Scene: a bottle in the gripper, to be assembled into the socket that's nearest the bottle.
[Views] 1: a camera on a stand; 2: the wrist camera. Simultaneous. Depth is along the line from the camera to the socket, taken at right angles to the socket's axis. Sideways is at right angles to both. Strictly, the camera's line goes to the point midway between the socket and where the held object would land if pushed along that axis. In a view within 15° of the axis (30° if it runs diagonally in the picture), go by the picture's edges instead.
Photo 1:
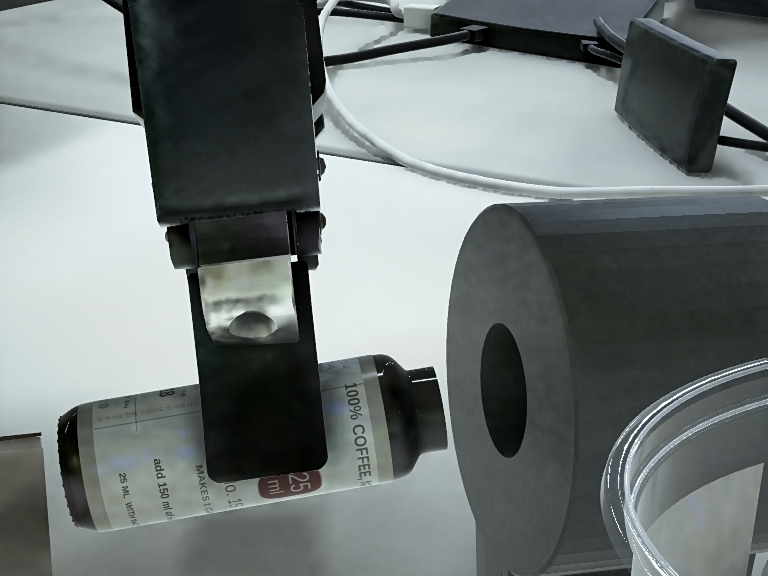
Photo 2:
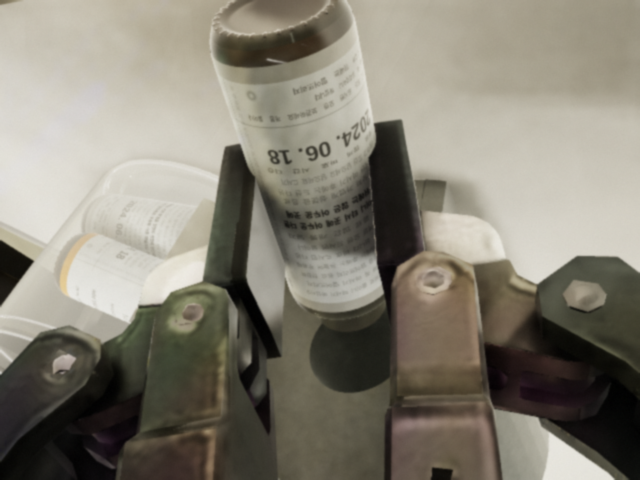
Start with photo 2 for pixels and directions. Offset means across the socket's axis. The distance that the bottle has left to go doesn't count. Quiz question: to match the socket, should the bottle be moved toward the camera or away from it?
Toward it

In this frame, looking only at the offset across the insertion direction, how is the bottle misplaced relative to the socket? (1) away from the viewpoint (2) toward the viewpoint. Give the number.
1

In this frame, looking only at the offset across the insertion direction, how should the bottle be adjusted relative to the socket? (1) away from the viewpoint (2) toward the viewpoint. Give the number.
2

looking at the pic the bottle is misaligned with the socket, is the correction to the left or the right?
to the left

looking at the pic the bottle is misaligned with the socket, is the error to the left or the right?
to the right

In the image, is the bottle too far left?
No

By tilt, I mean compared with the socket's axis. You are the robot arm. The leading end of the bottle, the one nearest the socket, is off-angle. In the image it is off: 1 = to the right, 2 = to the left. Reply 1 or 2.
2

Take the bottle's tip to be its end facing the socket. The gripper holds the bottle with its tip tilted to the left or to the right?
The tip is tilted to the left.

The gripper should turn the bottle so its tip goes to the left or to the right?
So the tip goes to the right.
